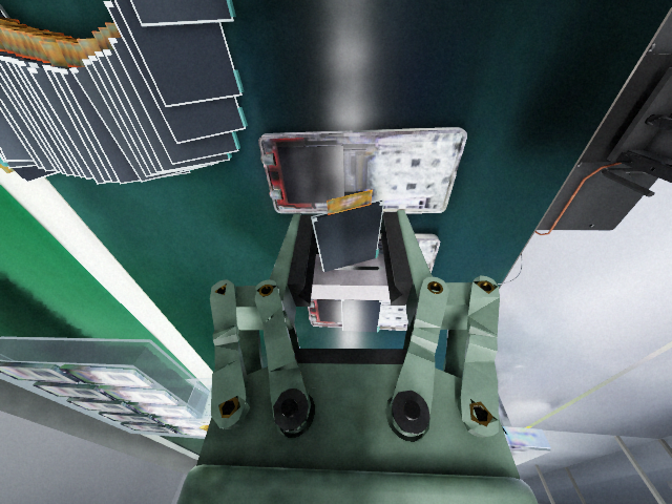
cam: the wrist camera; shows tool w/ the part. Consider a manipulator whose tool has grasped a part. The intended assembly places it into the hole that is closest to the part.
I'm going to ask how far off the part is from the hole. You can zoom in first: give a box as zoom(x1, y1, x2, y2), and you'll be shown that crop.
zoom(280, 140, 420, 280)
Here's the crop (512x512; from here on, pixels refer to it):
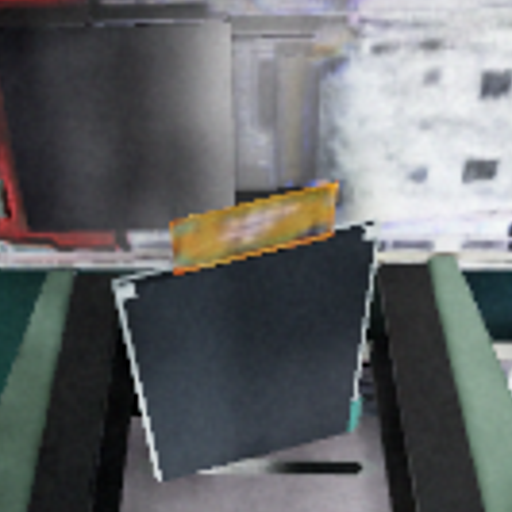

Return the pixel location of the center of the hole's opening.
(256, 467)

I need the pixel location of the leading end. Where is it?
(259, 453)

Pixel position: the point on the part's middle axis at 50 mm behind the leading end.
(252, 299)

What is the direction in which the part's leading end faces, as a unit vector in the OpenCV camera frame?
[0.08, 0.55, 0.83]

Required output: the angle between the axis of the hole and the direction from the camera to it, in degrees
21°

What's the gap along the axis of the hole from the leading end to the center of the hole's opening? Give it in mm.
1.8 mm

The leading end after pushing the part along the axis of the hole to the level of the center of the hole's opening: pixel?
(259, 456)

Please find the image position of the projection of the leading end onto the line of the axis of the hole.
(256, 464)

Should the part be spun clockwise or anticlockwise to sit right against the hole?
clockwise

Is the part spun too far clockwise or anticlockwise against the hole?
anticlockwise

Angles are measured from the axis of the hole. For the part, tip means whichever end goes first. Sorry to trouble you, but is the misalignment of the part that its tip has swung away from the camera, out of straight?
No

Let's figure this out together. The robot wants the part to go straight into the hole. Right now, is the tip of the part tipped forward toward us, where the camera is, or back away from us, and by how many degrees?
Forward toward us, 9 degrees.

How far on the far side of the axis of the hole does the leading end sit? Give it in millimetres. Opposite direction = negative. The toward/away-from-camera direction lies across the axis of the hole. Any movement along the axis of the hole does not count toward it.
2.5

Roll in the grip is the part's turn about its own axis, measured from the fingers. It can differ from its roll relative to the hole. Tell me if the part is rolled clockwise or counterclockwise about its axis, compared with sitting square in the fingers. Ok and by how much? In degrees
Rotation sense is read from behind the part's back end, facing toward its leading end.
counterclockwise, 16°
